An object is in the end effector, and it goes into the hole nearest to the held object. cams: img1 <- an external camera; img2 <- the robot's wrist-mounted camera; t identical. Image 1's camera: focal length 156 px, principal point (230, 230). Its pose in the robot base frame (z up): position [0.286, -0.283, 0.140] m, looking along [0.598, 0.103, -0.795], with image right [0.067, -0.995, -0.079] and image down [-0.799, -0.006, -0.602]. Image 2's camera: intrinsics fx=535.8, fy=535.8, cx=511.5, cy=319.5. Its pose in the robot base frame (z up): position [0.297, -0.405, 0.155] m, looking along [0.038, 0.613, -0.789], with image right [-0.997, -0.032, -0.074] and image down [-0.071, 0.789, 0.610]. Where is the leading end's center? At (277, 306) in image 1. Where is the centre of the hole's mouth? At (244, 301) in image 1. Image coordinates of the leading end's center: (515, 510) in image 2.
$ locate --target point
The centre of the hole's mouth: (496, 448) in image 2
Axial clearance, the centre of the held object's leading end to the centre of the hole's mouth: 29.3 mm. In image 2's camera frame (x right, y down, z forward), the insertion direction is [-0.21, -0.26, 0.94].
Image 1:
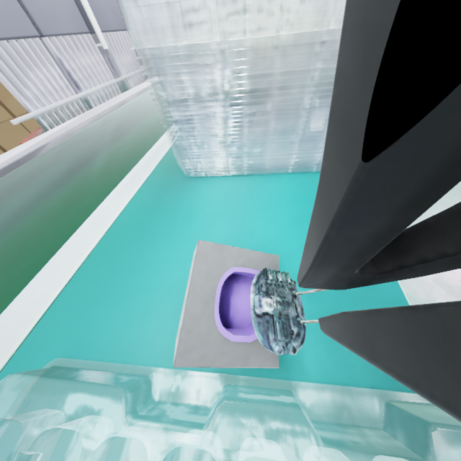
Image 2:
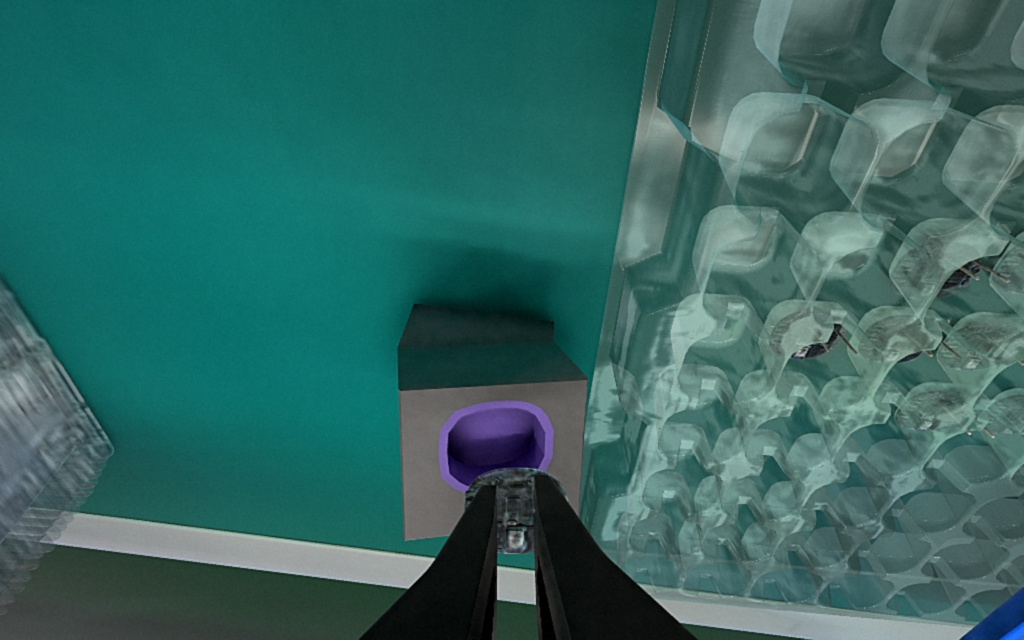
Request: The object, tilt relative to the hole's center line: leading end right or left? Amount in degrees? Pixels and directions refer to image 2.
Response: Right, 9°

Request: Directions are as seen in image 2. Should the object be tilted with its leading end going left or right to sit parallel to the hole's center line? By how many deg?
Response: Left, 9°

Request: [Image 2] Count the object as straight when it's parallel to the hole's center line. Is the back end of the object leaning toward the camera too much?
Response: Yes

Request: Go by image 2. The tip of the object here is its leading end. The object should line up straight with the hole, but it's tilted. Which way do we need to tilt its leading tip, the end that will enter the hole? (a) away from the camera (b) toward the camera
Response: b
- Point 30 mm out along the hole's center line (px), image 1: (278, 309)
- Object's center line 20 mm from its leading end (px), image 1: (336, 297)
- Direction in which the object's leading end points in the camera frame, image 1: [-0.43, 0.48, 0.76]
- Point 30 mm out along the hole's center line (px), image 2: (519, 512)
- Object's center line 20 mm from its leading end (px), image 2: (516, 559)
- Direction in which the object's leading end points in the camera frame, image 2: [0.00, -0.13, 0.99]
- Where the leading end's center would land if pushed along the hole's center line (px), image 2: (493, 448)
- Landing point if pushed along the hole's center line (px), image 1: (244, 299)

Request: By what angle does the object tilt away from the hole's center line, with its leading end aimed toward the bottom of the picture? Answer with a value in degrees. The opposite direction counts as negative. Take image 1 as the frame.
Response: +13

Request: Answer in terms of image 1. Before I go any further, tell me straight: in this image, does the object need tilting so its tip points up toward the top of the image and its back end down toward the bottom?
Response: Yes

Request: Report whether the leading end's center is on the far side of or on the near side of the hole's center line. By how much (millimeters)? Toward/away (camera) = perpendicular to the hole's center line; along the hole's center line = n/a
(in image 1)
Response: 0.0 mm
